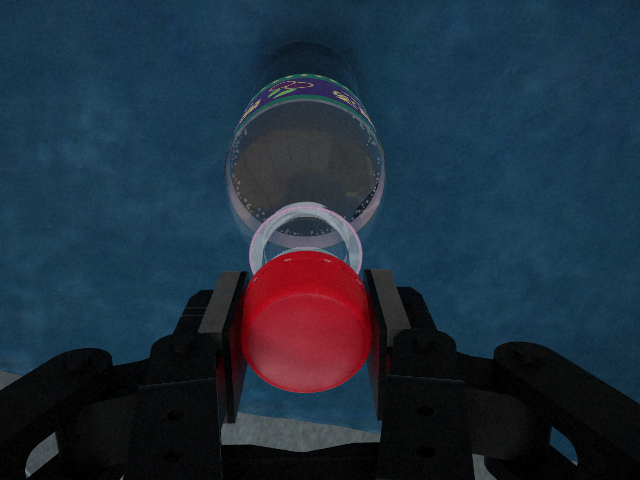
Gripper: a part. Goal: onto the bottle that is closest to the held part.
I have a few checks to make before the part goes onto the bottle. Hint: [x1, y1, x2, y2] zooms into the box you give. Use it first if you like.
[180, 220, 390, 430]
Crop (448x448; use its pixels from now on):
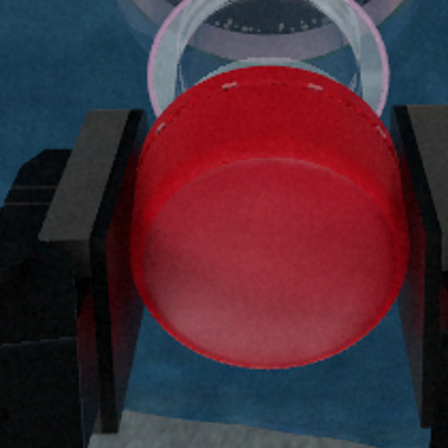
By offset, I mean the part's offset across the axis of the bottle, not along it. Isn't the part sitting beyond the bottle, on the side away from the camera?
No
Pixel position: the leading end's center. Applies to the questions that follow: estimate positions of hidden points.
(268, 181)
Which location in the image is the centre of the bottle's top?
(268, 144)
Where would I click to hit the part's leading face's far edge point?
(268, 287)
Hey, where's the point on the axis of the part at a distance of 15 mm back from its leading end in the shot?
(269, 256)
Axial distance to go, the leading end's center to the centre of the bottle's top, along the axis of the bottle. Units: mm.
11 mm
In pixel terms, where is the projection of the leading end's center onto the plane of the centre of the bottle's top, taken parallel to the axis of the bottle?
(268, 131)
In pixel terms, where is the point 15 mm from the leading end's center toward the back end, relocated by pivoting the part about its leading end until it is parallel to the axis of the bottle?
(268, 257)
